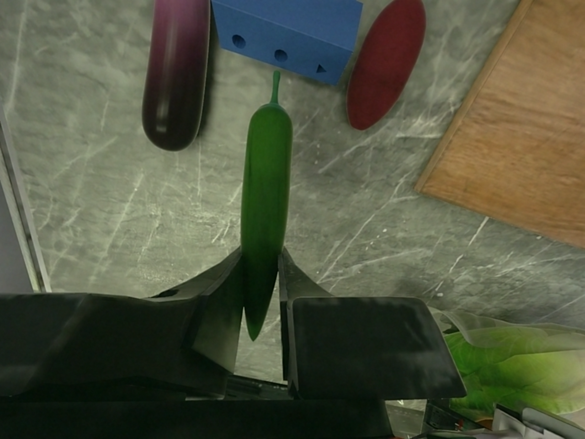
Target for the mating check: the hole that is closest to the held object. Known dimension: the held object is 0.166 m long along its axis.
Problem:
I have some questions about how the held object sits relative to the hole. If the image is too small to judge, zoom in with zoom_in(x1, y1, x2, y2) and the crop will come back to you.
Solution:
zoom_in(230, 30, 330, 130)
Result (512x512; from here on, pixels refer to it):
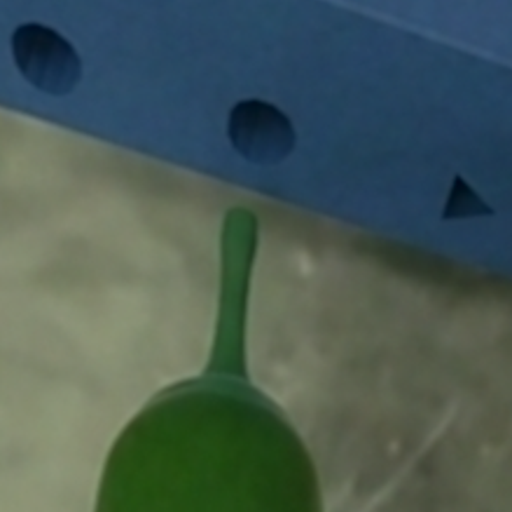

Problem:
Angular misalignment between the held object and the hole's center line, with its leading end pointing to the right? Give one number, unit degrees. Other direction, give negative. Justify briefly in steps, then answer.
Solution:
Leading end at [240, 219]
30 mm back along its center line: [222, 449]
If it were straight, that would be at [184, 439]
The difference has a component of 39.3 px to the right
At about 8.54 px/mm, that's 39.3 / 8.54 = 4.6 mm
Its tail end leans asin(4.6 / 30) = 9° that way, so its leading end points to the left
=> -9

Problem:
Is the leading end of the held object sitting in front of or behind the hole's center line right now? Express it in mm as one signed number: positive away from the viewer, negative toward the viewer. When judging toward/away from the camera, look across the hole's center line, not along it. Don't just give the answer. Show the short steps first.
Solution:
Leading end at [240, 219], hole at [260, 133]
Gap along the axis ≈ 8.6 mm
Pushed straight in, it lands at [256, 158]
Its miss has a component of 24.9 px away from the viewer
Scale that way ≈ 6.7 px/mm
Offset = 24.9 / 6.7 = 3.7 mm
=> 3.7

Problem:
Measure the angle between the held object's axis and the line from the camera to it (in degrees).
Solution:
50 degrees

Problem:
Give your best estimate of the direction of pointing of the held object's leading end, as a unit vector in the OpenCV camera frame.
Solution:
[0.07, -0.99, 0.10]
